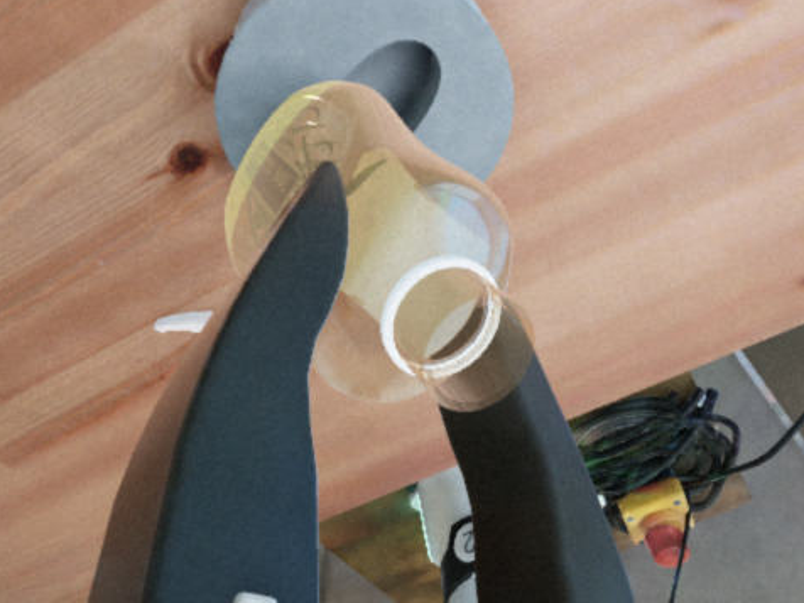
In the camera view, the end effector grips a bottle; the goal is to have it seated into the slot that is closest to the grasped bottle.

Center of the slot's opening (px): [367, 120]
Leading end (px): [291, 169]
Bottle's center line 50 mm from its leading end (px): [327, 205]
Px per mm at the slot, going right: 2.4
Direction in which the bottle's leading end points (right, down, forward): [-0.37, -0.26, 0.89]
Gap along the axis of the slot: 0.0274 m
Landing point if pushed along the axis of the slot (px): [295, 134]

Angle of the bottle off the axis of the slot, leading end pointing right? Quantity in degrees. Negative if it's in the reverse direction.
-16

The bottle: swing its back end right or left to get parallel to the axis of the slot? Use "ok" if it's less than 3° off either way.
Left

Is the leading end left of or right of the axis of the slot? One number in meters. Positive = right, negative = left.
-0.0292

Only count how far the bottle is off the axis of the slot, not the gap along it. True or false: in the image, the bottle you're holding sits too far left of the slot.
True

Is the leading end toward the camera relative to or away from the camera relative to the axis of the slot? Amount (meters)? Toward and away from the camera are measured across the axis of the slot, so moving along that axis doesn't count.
Away, 0.0074 m

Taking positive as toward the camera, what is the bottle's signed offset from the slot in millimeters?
-7.4 mm

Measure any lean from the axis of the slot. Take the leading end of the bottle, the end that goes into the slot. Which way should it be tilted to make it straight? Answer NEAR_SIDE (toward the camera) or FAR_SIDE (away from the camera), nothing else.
NEAR_SIDE
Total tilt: 24°
